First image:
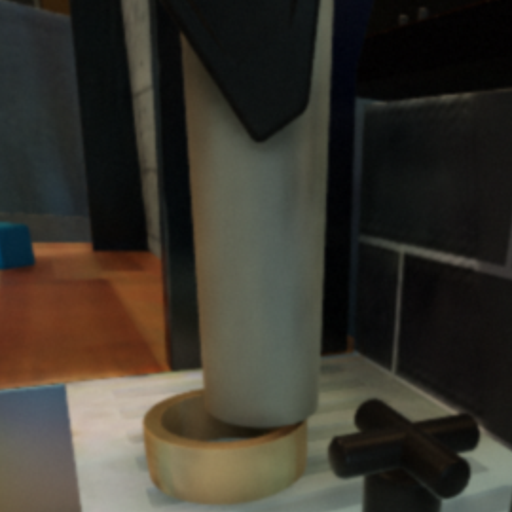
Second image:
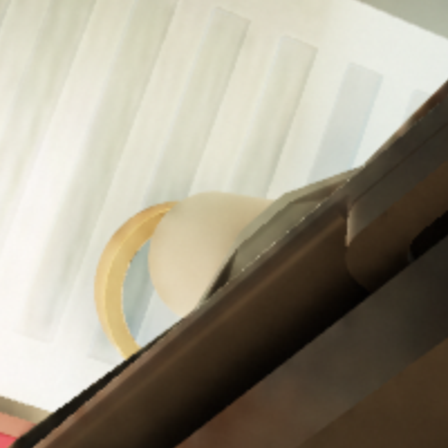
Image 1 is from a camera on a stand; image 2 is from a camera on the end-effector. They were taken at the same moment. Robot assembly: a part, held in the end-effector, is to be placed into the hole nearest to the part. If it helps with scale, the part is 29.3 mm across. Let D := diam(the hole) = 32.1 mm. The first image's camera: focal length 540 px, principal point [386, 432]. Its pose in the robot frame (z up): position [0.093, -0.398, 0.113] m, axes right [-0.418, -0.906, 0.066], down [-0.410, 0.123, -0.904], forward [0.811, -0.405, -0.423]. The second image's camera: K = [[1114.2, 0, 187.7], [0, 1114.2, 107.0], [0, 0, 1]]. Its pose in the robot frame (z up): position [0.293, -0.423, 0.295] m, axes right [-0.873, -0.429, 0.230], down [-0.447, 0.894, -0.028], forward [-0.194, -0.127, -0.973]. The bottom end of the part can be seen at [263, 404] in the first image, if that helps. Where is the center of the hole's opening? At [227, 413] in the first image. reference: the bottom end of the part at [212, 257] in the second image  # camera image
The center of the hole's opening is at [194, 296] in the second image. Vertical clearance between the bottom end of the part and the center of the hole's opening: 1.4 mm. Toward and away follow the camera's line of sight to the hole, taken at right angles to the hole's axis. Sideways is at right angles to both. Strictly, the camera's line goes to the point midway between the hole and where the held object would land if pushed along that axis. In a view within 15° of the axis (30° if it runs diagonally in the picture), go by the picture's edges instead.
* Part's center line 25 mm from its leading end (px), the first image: [261, 310]
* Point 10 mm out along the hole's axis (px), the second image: [205, 302]
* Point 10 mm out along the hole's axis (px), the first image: [225, 377]

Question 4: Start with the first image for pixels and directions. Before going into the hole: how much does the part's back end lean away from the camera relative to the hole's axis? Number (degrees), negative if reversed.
-1

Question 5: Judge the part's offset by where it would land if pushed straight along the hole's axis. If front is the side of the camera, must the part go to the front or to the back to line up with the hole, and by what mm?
To the front, 2.1 mm.

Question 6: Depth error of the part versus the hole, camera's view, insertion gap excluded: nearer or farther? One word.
farther
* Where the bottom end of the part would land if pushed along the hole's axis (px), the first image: [263, 409]

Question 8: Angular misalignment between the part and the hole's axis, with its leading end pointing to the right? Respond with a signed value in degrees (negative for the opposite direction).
-1
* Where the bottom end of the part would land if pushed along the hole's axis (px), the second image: [211, 256]

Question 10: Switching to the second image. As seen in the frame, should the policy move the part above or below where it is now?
Below
